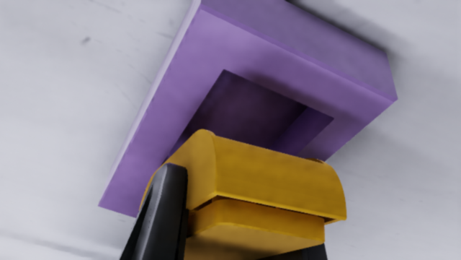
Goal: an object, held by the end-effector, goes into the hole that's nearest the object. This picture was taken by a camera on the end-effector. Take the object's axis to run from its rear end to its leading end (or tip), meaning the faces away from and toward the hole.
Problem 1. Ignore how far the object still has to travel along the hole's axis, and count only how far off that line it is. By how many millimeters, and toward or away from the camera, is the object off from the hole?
7.0 mm toward the camera.
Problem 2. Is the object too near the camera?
Yes
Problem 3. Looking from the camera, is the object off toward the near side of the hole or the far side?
Near side
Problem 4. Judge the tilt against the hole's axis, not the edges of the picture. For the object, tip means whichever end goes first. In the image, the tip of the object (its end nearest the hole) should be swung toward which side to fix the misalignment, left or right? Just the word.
right
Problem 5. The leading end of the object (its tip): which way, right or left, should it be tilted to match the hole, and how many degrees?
Right, 3°
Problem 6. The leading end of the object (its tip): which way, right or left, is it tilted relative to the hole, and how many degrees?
Left, 3°
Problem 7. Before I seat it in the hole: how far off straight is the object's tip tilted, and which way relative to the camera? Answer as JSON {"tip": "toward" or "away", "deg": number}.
{"tip": "toward", "deg": 16}
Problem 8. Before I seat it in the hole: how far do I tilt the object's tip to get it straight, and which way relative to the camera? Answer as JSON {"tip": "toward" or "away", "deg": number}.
{"tip": "away", "deg": 16}
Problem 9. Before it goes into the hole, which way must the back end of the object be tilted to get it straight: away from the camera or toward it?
The back end must be tilted 16° toward the camera.
